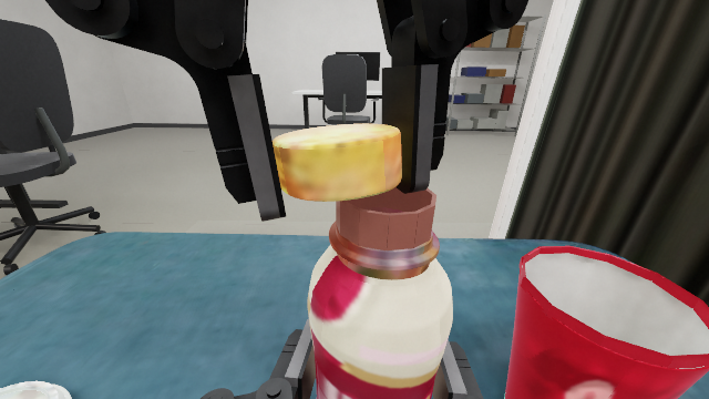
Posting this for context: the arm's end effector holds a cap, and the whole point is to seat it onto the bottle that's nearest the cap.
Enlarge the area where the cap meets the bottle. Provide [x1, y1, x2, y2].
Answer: [210, 0, 500, 290]
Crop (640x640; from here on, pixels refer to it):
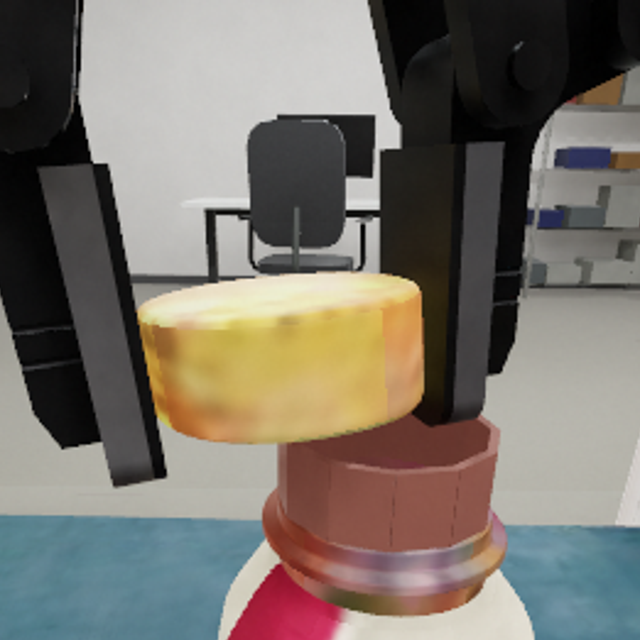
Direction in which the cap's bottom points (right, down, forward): [0.07, 0.92, 0.40]

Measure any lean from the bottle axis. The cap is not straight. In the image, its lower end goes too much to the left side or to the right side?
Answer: right
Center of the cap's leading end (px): (290, 401)
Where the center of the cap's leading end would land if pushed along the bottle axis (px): (291, 424)
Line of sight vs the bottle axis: 68°

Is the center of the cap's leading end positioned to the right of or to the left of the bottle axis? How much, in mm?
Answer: Left, 15 mm
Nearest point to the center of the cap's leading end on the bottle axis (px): (390, 401)
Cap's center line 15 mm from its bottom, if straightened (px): (290, 299)
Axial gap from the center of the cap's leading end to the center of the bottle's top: 4 mm
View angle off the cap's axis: 70°
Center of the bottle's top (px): (388, 424)

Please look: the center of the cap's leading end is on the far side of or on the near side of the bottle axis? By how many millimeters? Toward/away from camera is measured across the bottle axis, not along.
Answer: Near side, 1 mm
